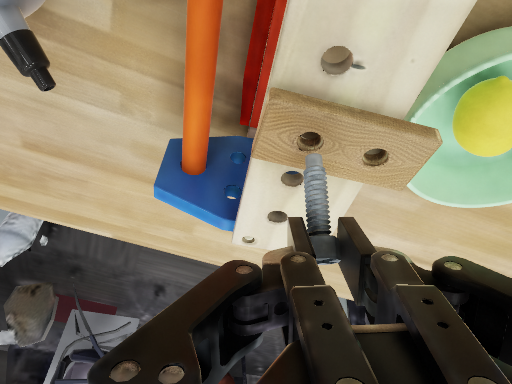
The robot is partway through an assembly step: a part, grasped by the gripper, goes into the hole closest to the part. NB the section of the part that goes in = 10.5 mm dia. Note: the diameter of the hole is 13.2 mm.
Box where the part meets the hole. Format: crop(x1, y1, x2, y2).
crop(220, 110, 370, 260)
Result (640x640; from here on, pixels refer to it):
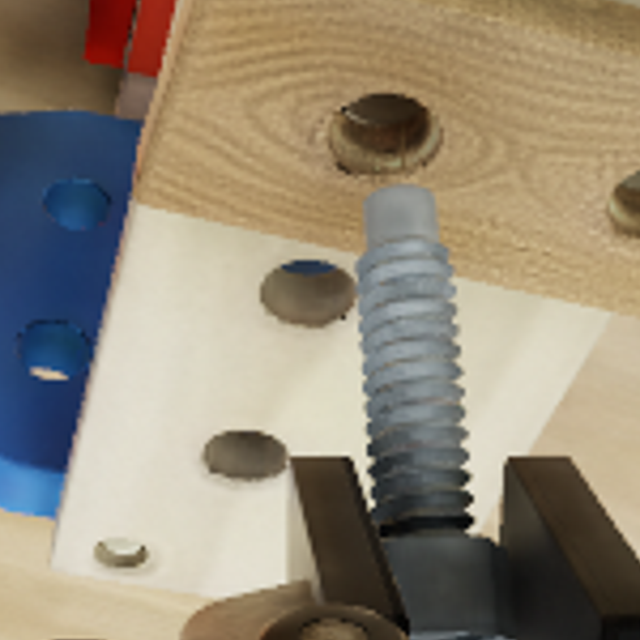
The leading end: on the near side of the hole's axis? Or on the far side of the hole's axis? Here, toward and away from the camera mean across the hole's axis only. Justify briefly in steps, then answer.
Leading end at x=399, y=198, hole at x=382, y=138
Gap along the axis ≈ 9.0 mm
Pushed straight in, it lands at x=397, y=145
Its miss has a component of 8.1 px to the far side
Scale that way ≈ 6.25 px/mm
Offset = 8.1 / 6.25 = 1.3 mm
Final answer: far side
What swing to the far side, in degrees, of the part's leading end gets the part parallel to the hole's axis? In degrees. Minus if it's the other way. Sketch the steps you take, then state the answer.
If it were straight, the part would be seen about 44° from end-on
It's seen about 64° from end-on
Its rear end leans 64 - 44 = 20° to the far side, so its leading end points to the near side
Final answer: 20
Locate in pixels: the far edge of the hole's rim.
x=384, y=179
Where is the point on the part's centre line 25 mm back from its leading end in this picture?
x=414, y=402
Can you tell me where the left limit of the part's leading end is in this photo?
x=362, y=201
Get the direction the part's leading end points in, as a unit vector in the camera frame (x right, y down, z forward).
[-0.01, -0.94, 0.35]
